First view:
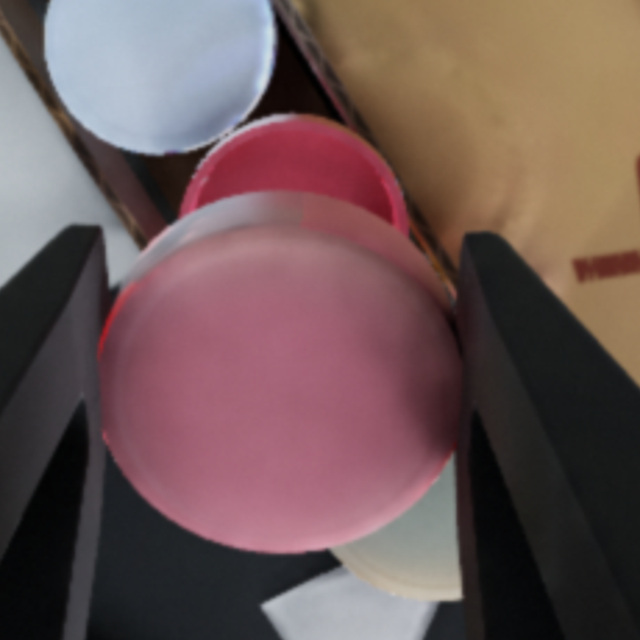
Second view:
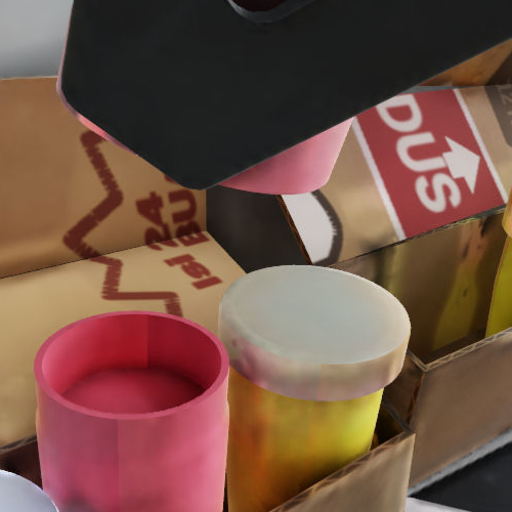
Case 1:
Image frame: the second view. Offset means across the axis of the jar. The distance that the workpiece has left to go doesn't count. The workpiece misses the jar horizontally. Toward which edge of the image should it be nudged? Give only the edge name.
left
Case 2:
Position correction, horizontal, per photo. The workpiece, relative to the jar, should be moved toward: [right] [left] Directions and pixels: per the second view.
Left
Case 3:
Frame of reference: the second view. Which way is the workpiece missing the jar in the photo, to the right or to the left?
It's missing it to the right.
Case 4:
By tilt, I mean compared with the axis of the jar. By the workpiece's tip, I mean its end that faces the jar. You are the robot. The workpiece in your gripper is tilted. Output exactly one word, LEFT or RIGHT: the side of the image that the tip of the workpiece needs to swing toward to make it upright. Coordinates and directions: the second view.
RIGHT
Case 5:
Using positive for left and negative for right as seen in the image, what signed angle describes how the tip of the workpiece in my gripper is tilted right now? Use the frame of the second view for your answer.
14°
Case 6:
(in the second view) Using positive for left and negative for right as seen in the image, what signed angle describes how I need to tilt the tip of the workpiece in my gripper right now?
-14°
